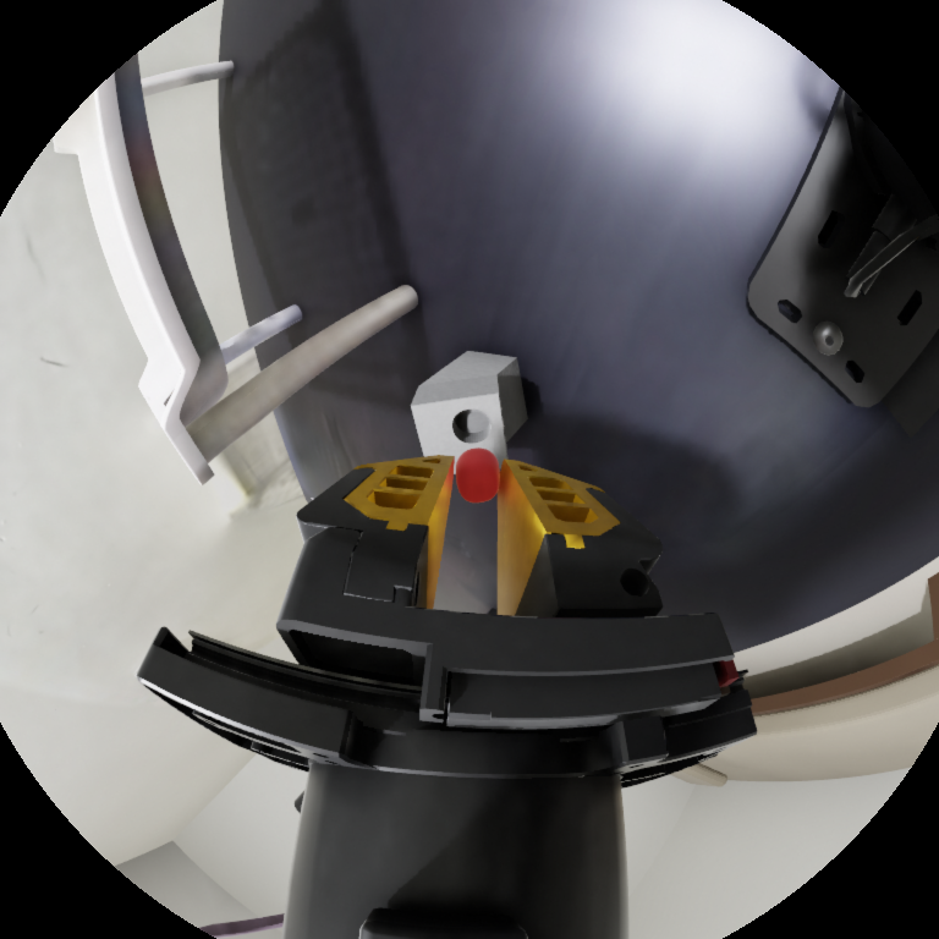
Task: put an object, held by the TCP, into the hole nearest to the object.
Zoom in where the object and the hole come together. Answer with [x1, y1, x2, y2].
[410, 390, 570, 550]
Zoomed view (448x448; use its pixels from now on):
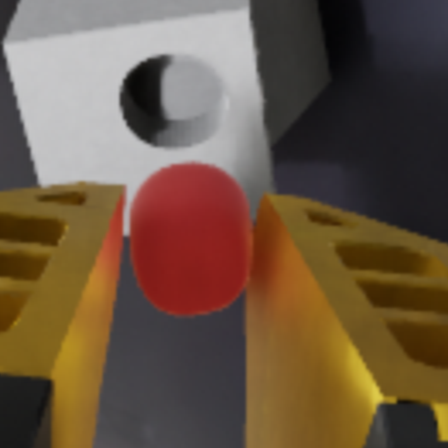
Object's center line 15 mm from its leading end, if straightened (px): (188, 286)
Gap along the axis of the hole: 33.7 mm
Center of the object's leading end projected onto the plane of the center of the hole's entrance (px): (192, 100)
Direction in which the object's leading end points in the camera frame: [0.01, -0.39, 0.92]
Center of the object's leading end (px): (190, 217)
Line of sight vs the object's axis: 23°
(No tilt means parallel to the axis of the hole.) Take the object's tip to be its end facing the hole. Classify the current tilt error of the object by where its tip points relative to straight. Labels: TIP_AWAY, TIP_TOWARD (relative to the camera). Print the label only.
TIP_AWAY
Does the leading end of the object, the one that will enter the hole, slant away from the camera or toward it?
away
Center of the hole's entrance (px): (173, 102)
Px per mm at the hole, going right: 6.2
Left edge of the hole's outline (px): (118, 100)
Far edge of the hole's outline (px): (172, 150)
